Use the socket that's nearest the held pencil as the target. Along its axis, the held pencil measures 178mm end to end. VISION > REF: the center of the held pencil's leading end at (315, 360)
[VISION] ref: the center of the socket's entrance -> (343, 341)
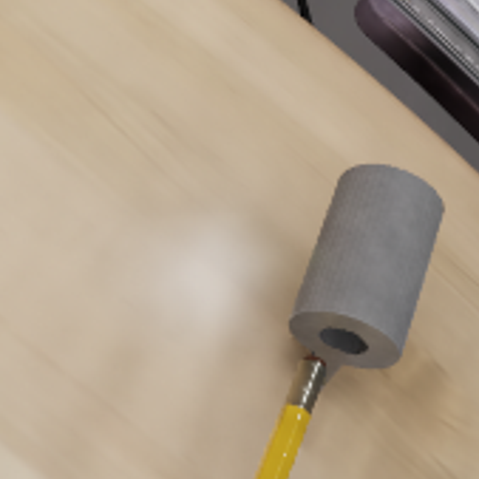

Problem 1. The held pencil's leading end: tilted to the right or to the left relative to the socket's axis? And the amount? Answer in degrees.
Right, 1.8 degrees

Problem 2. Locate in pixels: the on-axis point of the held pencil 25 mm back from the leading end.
(281, 448)

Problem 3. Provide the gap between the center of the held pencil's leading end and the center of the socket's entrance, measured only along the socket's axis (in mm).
7.0 mm

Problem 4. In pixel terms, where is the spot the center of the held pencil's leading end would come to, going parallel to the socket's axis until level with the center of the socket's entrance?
(324, 336)

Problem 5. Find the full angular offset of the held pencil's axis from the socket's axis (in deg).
5.2 degrees

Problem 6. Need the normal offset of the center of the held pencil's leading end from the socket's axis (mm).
5.2 mm
